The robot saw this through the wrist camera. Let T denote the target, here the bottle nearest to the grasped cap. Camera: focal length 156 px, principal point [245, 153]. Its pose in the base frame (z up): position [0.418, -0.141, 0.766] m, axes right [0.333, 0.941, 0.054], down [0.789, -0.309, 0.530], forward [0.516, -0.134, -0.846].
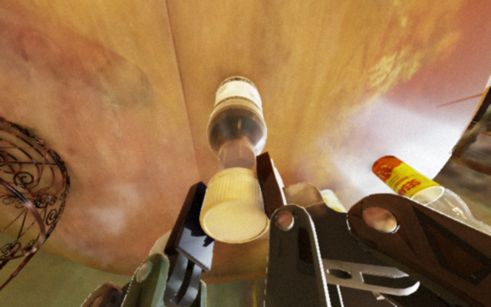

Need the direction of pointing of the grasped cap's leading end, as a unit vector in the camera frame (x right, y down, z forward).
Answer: [-0.04, -0.51, 0.86]
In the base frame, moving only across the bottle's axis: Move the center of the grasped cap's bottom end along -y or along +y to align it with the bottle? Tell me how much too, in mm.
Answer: 2.2 mm +y
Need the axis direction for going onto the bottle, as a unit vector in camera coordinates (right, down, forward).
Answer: [-0.05, -0.53, 0.85]
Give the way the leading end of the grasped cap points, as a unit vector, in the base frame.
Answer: [0.02, 0.01, -1.00]
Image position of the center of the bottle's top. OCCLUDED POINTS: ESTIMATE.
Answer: [239, 175]
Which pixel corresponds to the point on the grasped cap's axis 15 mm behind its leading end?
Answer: [237, 215]
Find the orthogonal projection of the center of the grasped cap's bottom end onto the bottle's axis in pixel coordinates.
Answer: [240, 189]
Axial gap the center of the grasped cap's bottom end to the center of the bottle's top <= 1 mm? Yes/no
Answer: No
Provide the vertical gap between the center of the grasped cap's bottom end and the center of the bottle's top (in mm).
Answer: 11.7
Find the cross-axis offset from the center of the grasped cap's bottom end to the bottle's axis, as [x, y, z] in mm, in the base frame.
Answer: [-1.2, 2.2, 0.0]
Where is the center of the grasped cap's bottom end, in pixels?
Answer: [237, 191]
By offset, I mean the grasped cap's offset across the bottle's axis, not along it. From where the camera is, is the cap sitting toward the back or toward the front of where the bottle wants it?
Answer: back
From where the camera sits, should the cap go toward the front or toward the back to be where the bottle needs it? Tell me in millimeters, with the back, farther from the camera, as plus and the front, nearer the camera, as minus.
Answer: -1.9 mm
